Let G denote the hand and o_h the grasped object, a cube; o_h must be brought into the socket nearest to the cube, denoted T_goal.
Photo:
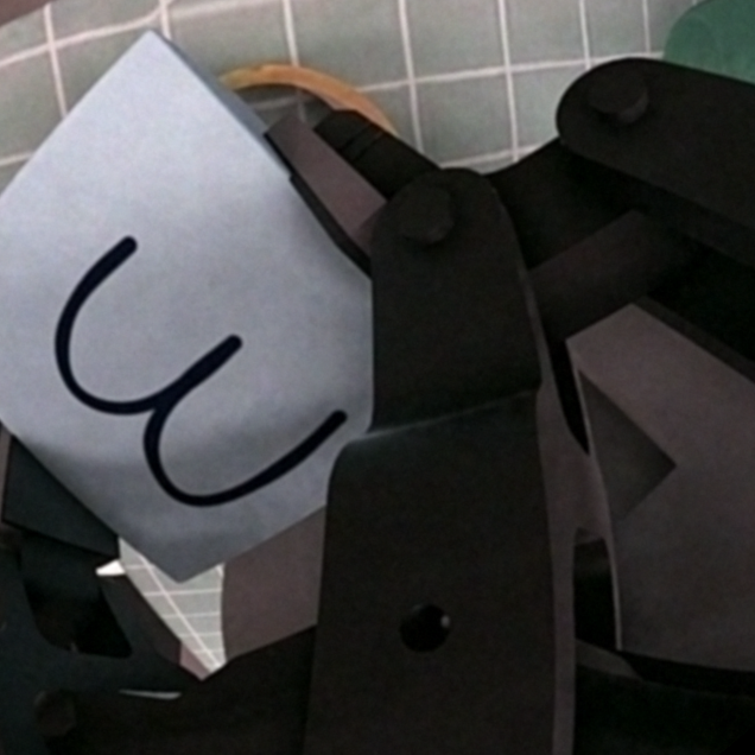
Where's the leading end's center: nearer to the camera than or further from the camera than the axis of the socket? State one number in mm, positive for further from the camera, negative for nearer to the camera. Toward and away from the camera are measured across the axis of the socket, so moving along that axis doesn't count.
19.6

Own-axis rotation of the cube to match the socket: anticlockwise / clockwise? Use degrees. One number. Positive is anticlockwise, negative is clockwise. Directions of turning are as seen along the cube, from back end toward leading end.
-0.6

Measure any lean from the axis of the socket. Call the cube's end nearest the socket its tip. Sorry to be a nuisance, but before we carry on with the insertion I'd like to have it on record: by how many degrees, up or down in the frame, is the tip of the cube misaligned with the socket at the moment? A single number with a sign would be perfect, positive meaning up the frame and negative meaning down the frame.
-9.0°

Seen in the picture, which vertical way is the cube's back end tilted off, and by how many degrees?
Up, 9.0°

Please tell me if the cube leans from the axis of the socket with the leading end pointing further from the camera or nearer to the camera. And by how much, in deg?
nearer, 11.8°

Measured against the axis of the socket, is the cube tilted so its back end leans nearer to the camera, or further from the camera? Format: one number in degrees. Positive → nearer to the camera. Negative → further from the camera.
-11.8
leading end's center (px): (317, 410)
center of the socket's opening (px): (459, 458)
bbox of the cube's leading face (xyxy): [179, 277, 486, 586]
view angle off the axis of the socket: 41.1°
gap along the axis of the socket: 25.1 mm
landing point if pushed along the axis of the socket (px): (389, 456)
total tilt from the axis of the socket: 14.8°
